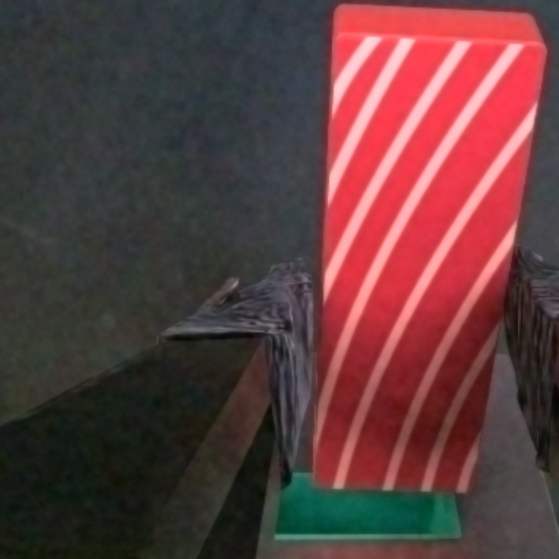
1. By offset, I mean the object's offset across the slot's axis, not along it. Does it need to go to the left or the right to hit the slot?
left

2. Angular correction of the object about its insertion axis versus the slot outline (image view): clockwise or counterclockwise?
counterclockwise

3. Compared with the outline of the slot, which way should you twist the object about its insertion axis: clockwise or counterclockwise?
Twist it counterclockwise.

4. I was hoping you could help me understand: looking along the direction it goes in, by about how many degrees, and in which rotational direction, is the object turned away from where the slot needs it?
2° clockwise

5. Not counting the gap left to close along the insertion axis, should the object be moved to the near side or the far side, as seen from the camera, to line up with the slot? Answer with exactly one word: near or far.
near

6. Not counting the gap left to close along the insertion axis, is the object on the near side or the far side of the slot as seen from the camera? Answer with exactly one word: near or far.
far
